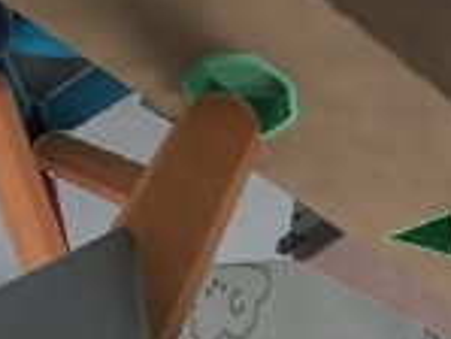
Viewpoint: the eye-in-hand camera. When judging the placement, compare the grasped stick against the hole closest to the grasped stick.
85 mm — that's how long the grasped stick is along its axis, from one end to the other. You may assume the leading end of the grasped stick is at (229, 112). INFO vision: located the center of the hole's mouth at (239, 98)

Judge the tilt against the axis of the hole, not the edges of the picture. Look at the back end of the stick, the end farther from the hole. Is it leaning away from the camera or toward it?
Toward it
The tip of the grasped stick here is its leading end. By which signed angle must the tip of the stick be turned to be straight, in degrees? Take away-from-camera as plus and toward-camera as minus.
-7°
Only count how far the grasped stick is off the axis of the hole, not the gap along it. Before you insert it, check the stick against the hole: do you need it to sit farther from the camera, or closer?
Closer
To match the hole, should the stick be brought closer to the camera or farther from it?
Closer
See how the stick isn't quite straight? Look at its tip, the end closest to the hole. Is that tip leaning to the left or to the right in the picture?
Right
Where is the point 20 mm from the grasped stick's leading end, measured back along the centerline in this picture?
(197, 174)
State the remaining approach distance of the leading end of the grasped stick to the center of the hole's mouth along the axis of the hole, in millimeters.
3 mm
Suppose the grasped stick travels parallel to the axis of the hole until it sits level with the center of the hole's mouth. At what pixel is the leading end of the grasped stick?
(232, 103)
